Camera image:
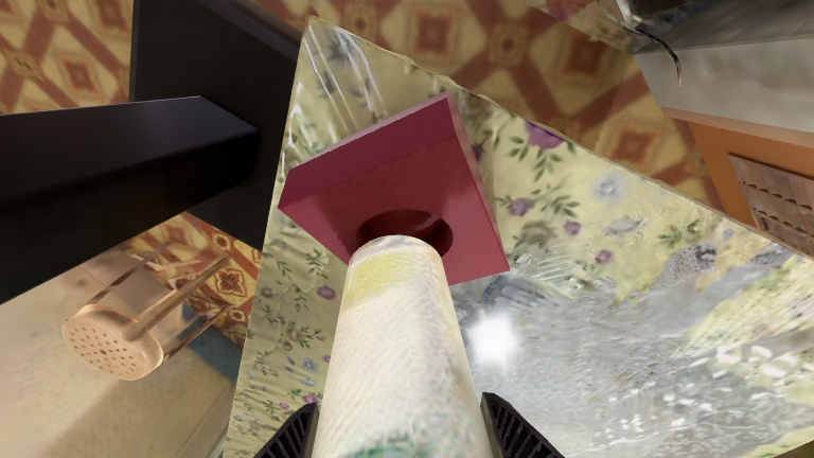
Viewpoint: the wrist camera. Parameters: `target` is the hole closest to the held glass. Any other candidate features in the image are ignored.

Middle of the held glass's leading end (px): [395, 267]
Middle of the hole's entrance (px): [404, 242]
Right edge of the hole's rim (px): [453, 241]
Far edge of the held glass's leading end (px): [397, 294]
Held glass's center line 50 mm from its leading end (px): [398, 346]
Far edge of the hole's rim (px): [404, 268]
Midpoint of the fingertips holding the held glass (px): [400, 399]
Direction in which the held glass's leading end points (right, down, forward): [-0.05, -0.65, 0.76]
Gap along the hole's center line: 9.2 mm
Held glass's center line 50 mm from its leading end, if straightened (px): [397, 354]
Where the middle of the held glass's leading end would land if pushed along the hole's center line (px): [395, 254]
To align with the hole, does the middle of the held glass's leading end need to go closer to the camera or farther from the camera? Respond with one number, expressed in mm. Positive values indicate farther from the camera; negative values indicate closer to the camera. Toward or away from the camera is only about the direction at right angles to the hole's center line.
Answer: -11.6
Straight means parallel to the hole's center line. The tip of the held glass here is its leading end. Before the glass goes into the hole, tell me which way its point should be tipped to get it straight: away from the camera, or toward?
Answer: Toward
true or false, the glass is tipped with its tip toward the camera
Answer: false
